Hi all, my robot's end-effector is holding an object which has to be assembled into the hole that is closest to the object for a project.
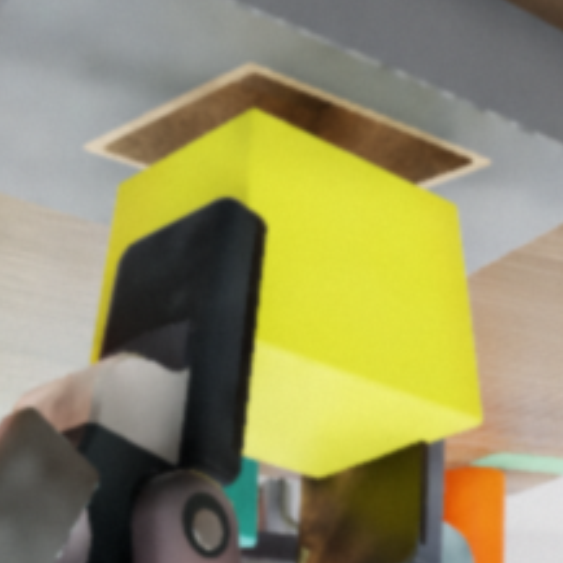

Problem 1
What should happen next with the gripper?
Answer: Swing the object's back end 12° away from the camera, pivoting on its leading end. Move the object 2.4 mm away from the camera. Then push it straight in.
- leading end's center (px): (289, 194)
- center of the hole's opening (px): (288, 154)
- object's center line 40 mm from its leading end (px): (285, 416)
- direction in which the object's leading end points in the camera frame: [0.01, -0.73, 0.68]
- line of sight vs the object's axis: 48°
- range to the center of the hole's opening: 16.6 cm
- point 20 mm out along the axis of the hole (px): (286, 263)
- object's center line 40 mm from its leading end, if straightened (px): (284, 440)
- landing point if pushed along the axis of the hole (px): (290, 146)
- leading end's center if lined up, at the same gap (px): (287, 202)
